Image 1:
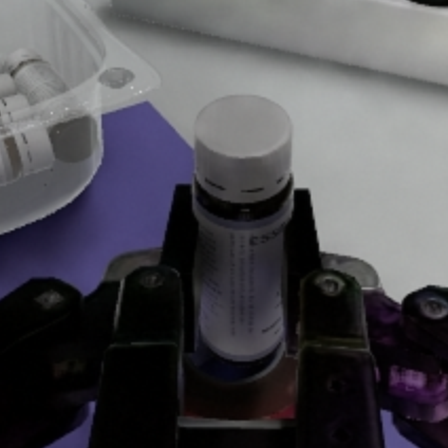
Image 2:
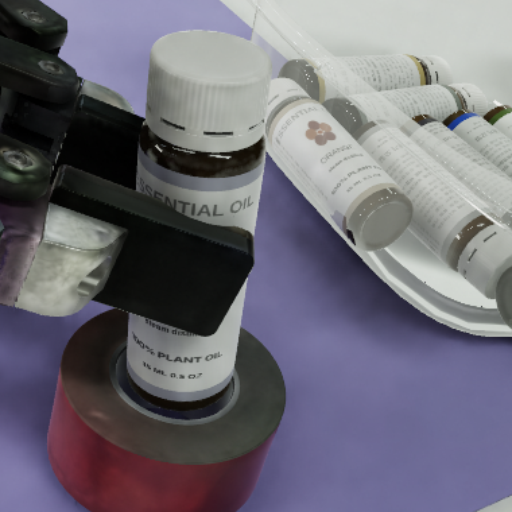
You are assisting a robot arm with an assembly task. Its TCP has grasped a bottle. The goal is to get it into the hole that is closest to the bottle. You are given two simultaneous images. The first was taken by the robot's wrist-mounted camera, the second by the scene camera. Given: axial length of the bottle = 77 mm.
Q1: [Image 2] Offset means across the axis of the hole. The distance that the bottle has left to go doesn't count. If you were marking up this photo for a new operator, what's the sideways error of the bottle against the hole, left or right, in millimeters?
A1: Right, 1 mm

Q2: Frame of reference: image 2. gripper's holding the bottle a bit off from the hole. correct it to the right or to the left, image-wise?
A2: to the left

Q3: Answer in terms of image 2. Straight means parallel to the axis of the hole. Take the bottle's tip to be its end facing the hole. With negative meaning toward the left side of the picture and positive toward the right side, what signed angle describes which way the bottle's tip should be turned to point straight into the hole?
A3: -7°

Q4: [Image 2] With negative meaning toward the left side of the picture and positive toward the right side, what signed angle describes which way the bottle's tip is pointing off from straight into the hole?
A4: +7°

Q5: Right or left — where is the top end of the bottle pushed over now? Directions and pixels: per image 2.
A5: It is pushed over to the left.

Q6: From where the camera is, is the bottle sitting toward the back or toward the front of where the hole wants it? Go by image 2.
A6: front
